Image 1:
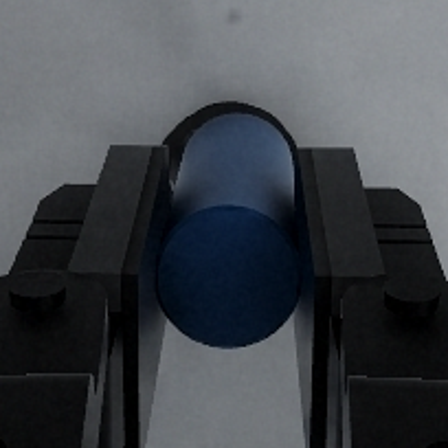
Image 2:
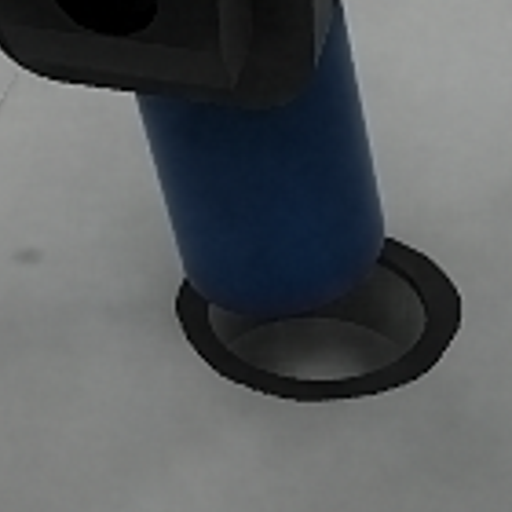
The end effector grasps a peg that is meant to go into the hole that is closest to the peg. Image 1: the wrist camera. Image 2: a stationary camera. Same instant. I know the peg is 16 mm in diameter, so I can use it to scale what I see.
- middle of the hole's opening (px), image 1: [227, 172]
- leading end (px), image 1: [237, 166]
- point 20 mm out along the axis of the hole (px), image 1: [249, 228]
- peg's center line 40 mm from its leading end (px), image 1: [230, 251]
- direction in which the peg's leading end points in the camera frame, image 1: [0.00, -0.15, 0.99]
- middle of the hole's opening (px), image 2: [317, 308]
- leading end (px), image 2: [283, 244]
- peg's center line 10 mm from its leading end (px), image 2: [262, 152]
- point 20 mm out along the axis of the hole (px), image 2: [324, 96]
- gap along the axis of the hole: 5.2 mm
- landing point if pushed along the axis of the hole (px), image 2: [282, 297]
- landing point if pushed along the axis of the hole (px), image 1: [232, 153]
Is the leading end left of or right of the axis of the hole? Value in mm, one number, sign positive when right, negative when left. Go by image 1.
1.7
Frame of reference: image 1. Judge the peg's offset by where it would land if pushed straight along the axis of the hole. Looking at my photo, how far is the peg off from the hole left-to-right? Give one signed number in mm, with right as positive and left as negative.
+1.7 mm
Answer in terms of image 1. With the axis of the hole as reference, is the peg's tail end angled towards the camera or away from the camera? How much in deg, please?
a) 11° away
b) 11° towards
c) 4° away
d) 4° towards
b
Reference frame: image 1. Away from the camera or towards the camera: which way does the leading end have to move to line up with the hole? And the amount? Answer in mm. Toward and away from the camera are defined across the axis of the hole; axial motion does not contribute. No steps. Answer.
away, 2.5 mm
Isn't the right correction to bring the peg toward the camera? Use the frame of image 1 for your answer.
No
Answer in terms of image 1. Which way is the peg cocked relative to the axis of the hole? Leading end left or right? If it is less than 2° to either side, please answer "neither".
right
